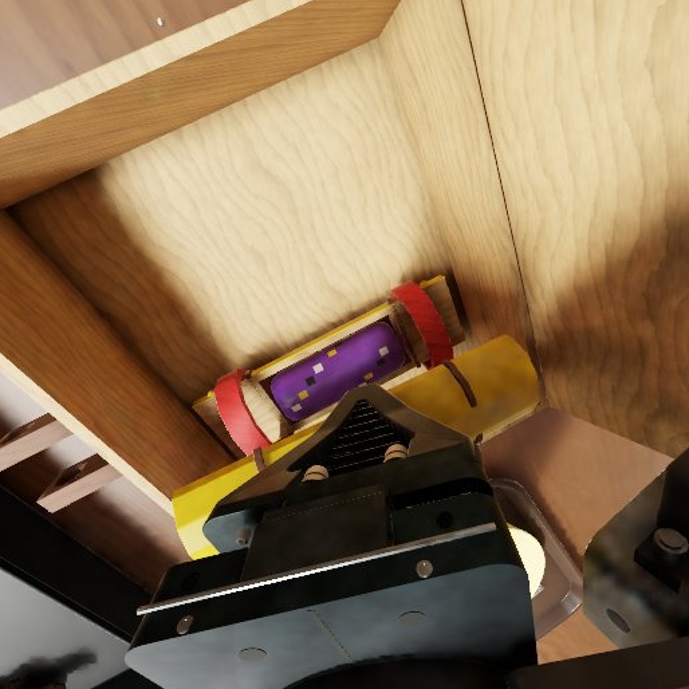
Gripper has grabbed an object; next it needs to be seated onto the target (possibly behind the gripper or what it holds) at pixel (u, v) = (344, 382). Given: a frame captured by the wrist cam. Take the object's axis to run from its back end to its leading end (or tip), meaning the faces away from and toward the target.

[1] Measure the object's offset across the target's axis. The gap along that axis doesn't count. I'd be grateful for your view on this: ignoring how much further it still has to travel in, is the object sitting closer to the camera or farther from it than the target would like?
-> farther

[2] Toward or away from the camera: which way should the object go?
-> Toward the camera

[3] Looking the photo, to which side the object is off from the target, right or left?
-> Right

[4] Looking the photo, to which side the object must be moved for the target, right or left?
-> Left

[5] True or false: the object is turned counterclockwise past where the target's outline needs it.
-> False

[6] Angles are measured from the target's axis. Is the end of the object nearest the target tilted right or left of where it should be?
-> left

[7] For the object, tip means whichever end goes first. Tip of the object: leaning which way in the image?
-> Left
